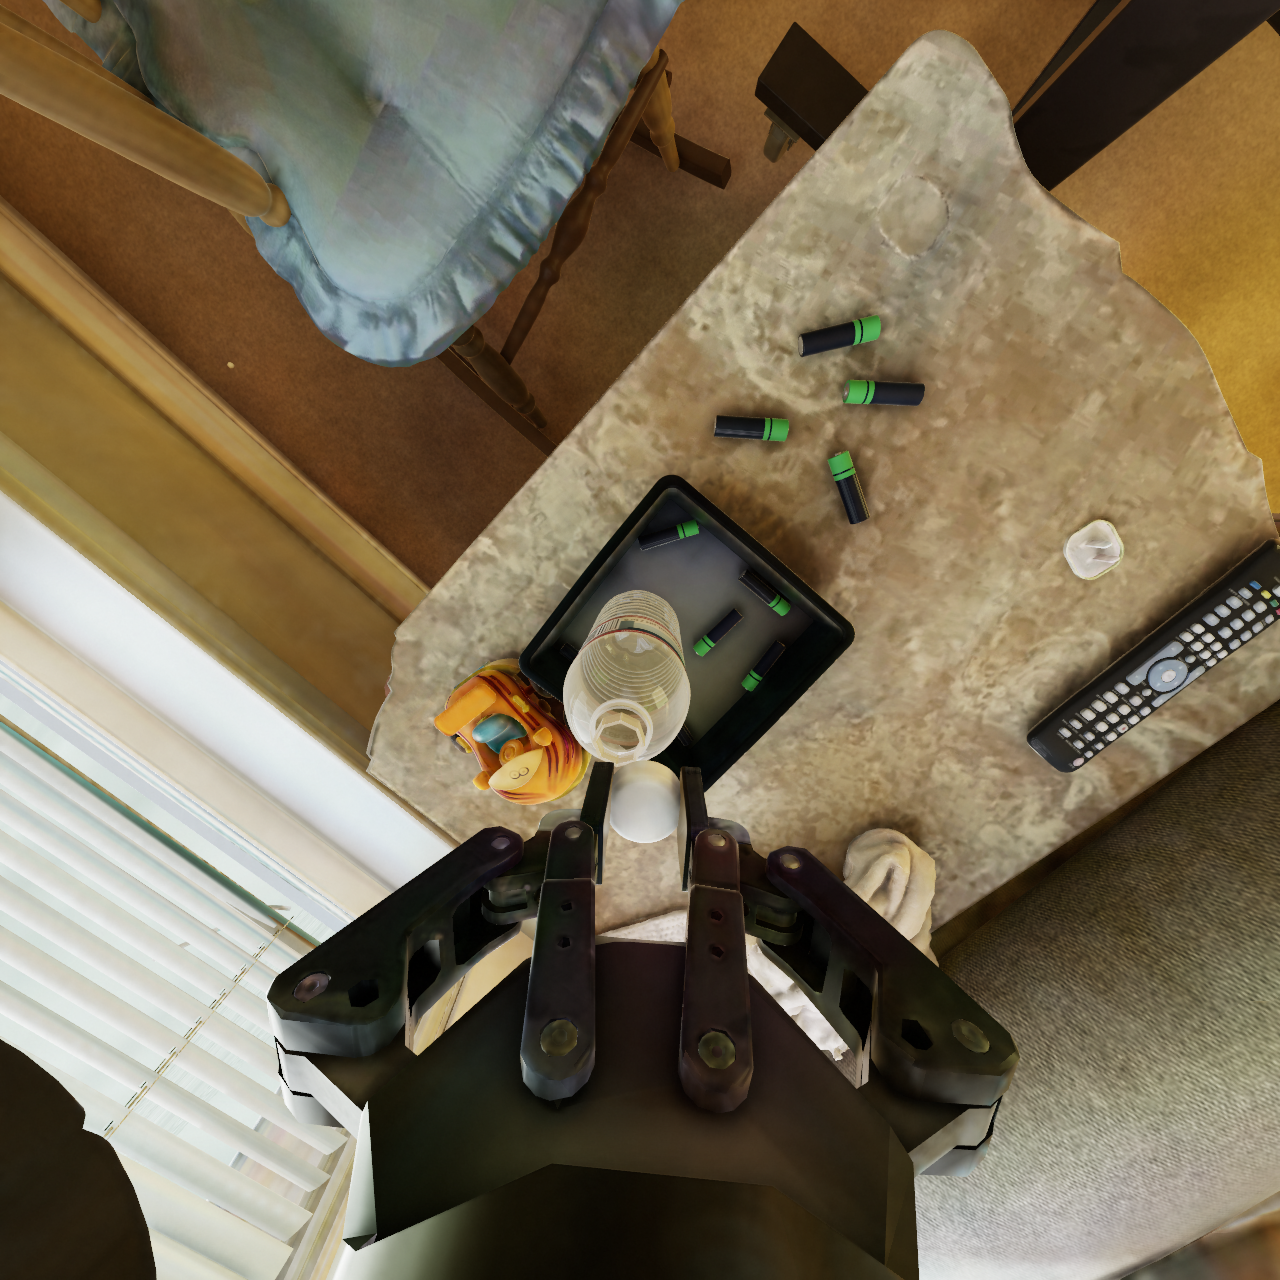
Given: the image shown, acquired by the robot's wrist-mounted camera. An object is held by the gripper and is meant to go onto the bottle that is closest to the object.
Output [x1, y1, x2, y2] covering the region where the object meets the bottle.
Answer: [540, 690, 700, 850]
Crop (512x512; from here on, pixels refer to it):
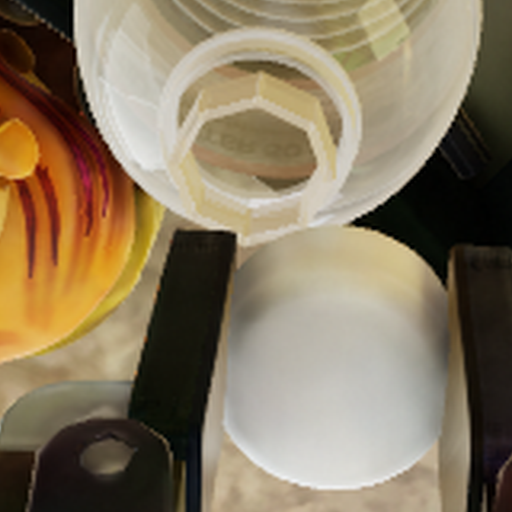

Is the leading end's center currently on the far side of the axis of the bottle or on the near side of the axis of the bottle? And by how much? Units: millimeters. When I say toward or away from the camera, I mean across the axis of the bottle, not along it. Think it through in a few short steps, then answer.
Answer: Leading end at (335,333), bottle at (251,172)
Gap along the axis ≈ 30.9 mm
Pushed straight on, it lands at (342,198)
Its miss has a component of 16.1 px to the far side
Scale that way ≈ 6.96 px/mm
Offset = 16.1 / 6.96 = 2.3 mm
=> Far side, 2.3 mm

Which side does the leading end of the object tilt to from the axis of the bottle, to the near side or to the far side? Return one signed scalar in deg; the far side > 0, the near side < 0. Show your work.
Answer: If it were straight, the object would be seen about 33° from end-on
It's seen about 31° from end-on
Its tail end leans 33 - 31 = 2° to the near side, so its leading end points to the far side
=> 2

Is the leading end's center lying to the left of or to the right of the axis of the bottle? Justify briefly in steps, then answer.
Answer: Leading end at (335,333), bottle at (251,172)
Gap along the axis ≈ 30.9 mm
Pushed straight on, it lands at (342,198)
Its miss has a component of 92.8 px right
Scale that way ≈ 7.71 px/mm
Offset = 92.8 / 7.71 = 12.0 mm
=> Right

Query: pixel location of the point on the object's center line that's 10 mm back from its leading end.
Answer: (333,384)

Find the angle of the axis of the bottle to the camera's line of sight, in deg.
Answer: 28°

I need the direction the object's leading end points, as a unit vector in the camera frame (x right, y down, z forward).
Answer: [0.03, -0.25, 0.97]

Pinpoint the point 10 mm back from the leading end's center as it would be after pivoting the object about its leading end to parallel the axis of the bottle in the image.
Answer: (332,386)
